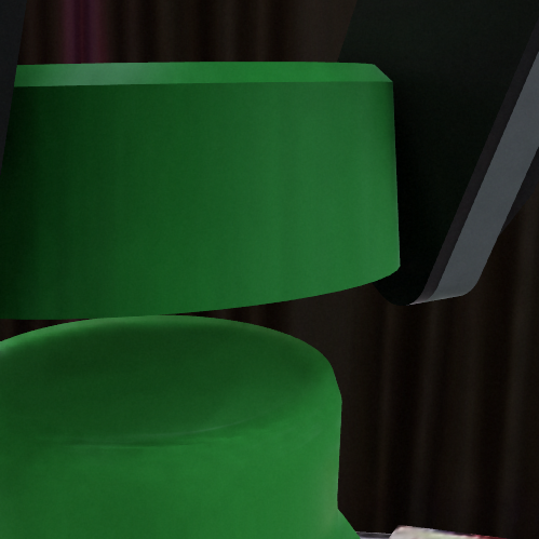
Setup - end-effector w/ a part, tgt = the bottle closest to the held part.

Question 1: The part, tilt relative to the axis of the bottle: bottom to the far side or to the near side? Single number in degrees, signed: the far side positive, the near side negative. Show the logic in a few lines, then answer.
Bottom at [166, 274]
10 mm back along its center line: [158, 158]
If it were straight, that would be at [168, 160]
The difference has a component of 3.7 px to the far side
At about 2.39 px/mm, that's 3.7 / 2.39 = 1.5 mm
Its tail end leans asin(1.5 / 10) = 9° that way, so its bottom points to the near side
Answer: -9
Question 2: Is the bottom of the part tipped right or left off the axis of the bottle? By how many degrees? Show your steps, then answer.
Bottom at [166, 274]
10 mm back along its center line: [158, 158]
If it were straight, that would be at [168, 160]
The difference has a component of 9.1 px left
At about 12.47 px/mm, that's 9.1 / 12.47 = 0.7 mm
Its tail end leans asin(0.7 / 10) = 4° that way, so its bottom points right
Answer: right, 4°
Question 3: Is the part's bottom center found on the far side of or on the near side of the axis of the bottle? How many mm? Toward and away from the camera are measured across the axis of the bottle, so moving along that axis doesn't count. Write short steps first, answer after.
Bottom at [166, 274], bottle at [152, 373]
Gap along the axis ≈ 10.3 mm
Pushed straight on, it lands at [164, 385]
Its miss has a component of 12.9 px to the near side
Scale that way ≈ 4.19 px/mm
Offset = 12.9 / 4.19 = 3.1 mm
Answer: near side, 3.1 mm
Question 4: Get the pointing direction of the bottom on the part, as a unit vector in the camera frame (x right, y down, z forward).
[0.02, 0.99, 0.13]
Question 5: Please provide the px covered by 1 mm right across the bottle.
11.7
